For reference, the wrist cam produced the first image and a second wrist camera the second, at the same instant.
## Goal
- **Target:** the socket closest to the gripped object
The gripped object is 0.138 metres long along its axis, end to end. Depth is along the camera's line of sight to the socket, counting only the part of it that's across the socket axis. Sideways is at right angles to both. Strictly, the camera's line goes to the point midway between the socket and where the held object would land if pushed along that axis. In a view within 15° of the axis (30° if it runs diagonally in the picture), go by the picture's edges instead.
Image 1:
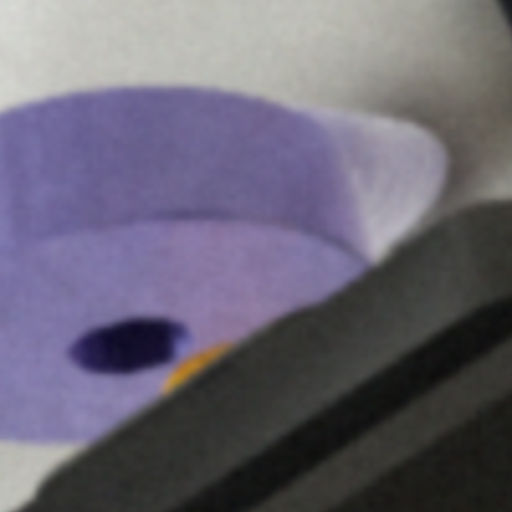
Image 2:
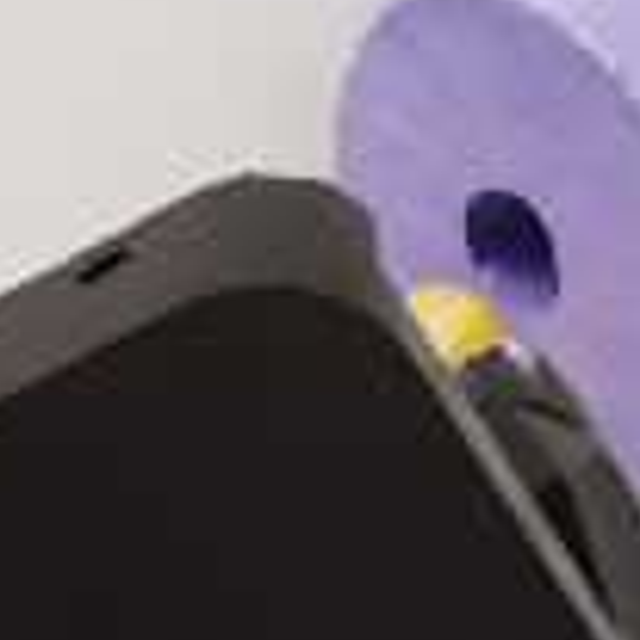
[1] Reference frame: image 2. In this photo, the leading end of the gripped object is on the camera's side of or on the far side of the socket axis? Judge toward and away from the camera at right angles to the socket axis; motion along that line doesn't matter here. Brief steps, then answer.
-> Image 2: leading end at [478, 321], socket at [510, 252]
Image 1: leading end at [206, 366], socket at [132, 347]
Let g be the gap along the axis, d the offset away from image 2's camera, and s the offset downward in image 2
s ≈ 4.8 mm
In image 2 it looks 5.9 mm out along the axis: 0.8 g + 0.6 d - 0.01 s = 5.9
In image 1 it looks 7.6 mm across the axis (right is positive): 0.68 d + 0.74 s = 7.6
Solving: g = 3.0 mm, d = 6.0 mm
So: far side
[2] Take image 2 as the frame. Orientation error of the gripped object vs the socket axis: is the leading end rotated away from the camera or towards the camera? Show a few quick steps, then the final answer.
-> If it were straight, the gripped object would be seen about 55° from end-on
It's seen about 66° from end-on
Its tail end leans 66 - 55 = 11° away from the camera, so its leading end points towards the camera
So: towards
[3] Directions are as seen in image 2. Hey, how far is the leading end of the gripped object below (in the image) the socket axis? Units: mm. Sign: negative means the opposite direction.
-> 4.8
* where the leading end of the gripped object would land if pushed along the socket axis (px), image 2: [500, 310]
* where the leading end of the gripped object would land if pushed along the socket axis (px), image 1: [202, 341]
